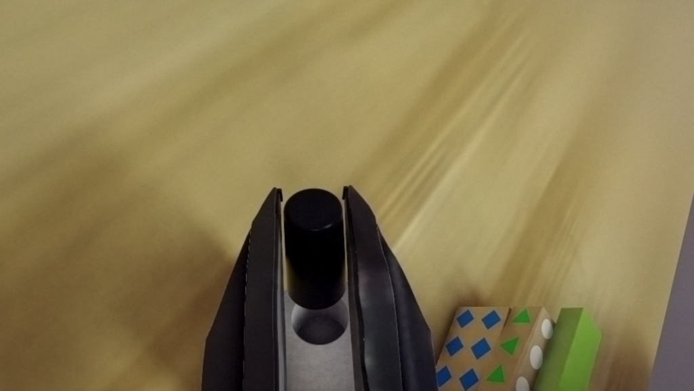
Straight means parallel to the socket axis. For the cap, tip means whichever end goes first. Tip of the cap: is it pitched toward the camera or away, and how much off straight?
Toward, 6°
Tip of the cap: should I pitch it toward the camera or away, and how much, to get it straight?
Away, 6°
